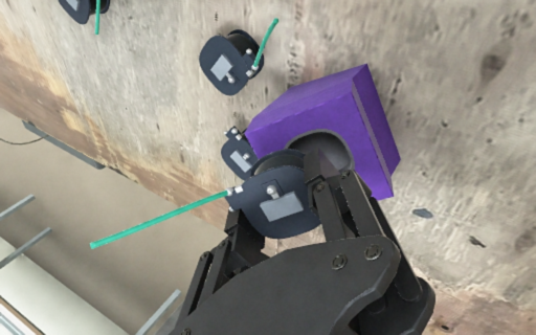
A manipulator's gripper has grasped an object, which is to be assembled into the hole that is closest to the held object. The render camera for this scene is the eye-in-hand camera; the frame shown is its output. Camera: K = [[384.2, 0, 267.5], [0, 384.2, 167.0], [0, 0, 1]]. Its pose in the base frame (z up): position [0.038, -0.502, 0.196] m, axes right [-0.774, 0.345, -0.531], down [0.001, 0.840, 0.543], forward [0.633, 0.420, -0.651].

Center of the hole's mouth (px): (318, 161)
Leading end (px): (285, 179)
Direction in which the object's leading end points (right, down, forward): [0.12, -0.49, 0.86]
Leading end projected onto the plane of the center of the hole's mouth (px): (292, 157)
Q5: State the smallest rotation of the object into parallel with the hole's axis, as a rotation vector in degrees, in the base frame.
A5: [1, 5, 0]
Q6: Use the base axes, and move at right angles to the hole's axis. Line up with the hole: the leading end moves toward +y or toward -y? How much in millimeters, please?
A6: 5.9 mm +y
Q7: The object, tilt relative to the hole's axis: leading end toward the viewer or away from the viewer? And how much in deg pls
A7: 2 degrees away
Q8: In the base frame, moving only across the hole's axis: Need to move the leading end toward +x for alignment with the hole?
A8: No
